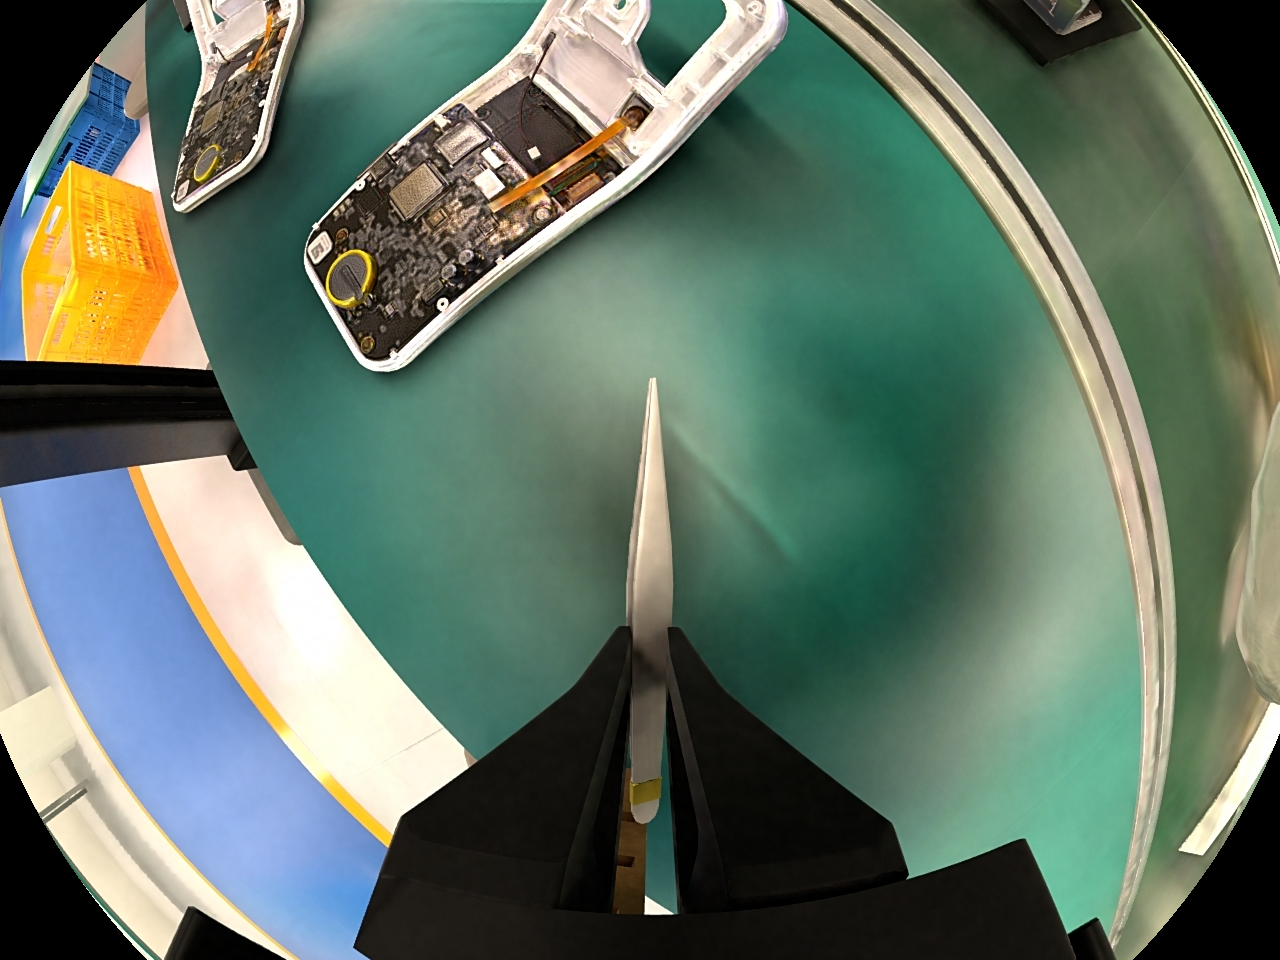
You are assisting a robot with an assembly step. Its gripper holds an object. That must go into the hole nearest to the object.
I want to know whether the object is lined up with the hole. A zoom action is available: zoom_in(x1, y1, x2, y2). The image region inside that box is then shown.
zoom_in(550, 740, 710, 900)
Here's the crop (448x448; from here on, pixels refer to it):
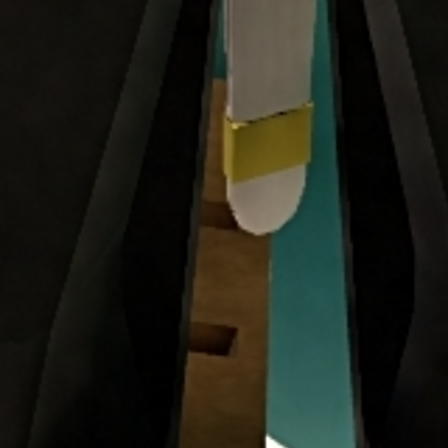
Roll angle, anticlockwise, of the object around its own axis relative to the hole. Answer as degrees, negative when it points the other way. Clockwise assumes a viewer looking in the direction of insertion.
25
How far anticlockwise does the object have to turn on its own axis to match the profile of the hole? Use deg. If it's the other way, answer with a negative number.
-25
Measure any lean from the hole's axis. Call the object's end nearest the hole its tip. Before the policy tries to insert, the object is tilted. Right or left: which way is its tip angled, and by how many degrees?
Right, 11 degrees
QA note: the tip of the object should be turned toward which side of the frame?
Left
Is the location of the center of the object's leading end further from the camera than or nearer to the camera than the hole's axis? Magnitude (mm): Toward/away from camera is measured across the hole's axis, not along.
Further, 5.5 mm
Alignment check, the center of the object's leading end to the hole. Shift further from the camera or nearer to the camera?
Nearer
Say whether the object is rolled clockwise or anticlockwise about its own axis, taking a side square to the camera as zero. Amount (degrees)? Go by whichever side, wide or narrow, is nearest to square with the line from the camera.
Anticlockwise, 24°
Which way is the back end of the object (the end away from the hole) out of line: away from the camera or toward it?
Toward it
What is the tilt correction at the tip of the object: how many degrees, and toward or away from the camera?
4° toward the camera
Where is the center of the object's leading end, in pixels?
(265, 225)
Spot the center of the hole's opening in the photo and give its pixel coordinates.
(188, 335)
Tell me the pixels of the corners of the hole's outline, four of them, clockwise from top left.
(141, 312), (238, 327), (236, 358), (137, 343)
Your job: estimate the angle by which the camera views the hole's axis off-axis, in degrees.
38°
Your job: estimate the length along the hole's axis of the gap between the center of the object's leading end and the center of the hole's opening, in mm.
16.8 mm
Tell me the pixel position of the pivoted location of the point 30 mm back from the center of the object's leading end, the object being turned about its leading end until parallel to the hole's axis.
(330, 31)
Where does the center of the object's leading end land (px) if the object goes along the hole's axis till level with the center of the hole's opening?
(234, 312)
